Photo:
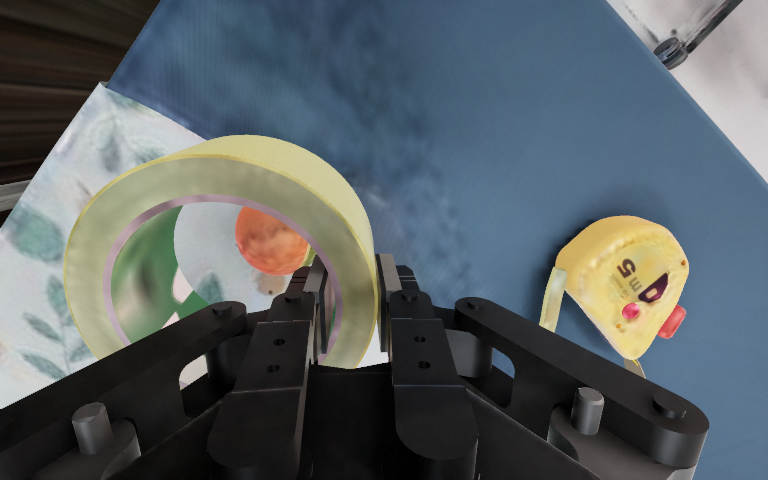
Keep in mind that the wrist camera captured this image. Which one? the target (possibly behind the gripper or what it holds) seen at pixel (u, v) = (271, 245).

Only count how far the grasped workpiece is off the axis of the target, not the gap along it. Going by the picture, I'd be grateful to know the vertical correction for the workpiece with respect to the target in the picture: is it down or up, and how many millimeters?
Down, 3.4 mm
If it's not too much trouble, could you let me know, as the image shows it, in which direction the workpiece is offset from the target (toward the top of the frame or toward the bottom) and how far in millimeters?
Toward the top of the frame, 3.4 mm
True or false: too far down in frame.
False
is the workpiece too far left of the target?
yes
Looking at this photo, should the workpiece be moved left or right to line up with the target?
It should be moved right.
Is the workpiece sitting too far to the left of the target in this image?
Yes
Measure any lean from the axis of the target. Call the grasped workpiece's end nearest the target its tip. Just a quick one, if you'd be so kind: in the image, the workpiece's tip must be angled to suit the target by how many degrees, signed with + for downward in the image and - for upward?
+4°
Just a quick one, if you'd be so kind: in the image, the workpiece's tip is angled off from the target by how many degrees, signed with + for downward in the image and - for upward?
-4°
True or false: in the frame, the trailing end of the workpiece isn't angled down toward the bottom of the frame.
False
